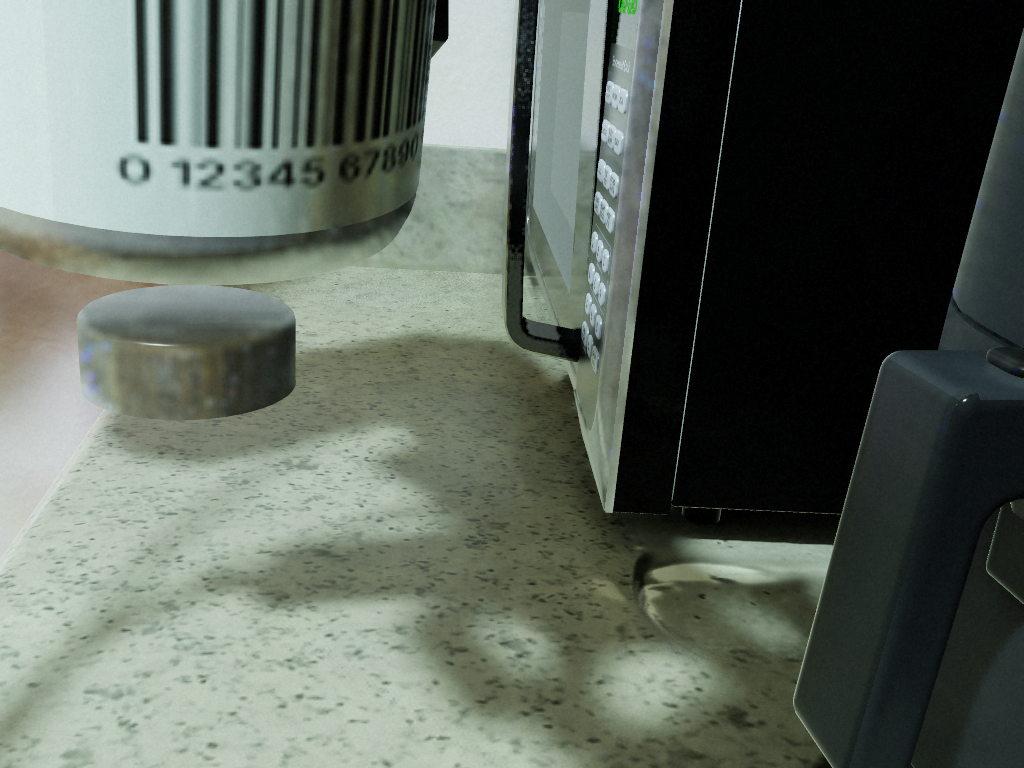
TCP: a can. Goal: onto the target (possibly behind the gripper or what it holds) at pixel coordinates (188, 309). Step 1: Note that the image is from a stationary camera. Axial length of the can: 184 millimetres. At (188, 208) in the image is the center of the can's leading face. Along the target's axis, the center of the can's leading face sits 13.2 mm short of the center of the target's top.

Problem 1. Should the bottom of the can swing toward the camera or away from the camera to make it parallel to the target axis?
Toward
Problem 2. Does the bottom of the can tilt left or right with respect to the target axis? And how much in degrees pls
1° left
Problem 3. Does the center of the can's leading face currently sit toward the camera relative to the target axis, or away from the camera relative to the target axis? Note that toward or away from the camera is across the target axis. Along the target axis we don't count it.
Toward
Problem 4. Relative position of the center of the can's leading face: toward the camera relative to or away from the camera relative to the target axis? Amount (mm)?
2.6 mm toward
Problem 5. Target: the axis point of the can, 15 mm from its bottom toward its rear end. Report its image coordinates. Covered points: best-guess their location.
(189, 78)
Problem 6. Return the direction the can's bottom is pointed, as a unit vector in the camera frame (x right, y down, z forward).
[-0.13, 0.89, 0.44]
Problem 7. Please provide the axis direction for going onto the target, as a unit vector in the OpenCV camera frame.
[-0.08, 0.94, 0.34]
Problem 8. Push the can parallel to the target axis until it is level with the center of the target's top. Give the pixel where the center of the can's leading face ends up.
(191, 316)
